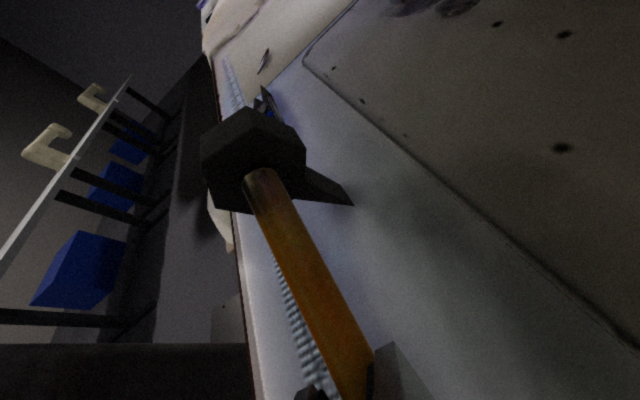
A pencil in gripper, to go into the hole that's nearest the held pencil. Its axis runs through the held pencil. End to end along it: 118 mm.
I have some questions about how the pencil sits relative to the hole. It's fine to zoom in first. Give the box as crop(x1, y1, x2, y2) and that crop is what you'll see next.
crop(180, 130, 390, 340)
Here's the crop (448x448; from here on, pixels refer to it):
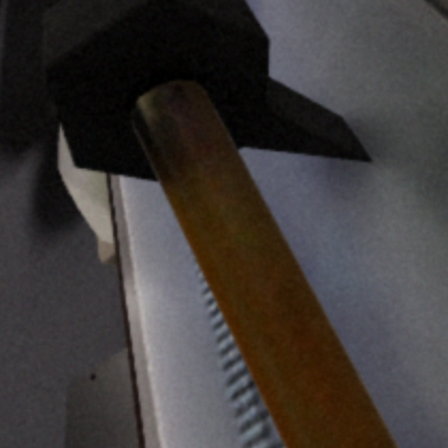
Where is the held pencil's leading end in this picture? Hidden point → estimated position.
(166, 101)
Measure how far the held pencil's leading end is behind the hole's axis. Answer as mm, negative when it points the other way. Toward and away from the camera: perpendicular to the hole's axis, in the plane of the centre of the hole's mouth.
-4.3
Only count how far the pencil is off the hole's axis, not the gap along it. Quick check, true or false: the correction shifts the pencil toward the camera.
False
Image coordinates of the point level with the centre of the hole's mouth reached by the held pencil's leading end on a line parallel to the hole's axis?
(161, 85)
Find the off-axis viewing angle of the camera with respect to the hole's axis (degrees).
38
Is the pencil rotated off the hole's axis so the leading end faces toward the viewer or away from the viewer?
toward
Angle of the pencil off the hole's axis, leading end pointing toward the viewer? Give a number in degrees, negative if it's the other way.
17
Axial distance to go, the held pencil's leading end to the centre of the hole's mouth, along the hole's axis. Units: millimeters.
4.1 mm
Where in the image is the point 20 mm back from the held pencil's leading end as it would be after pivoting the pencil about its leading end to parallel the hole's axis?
(194, 198)
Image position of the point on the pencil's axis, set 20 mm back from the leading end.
(223, 214)
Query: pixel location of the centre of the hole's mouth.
(171, 106)
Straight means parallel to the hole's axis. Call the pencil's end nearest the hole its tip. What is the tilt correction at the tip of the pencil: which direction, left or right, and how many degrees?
Right, 9°
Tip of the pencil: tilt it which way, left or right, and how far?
9° to the right
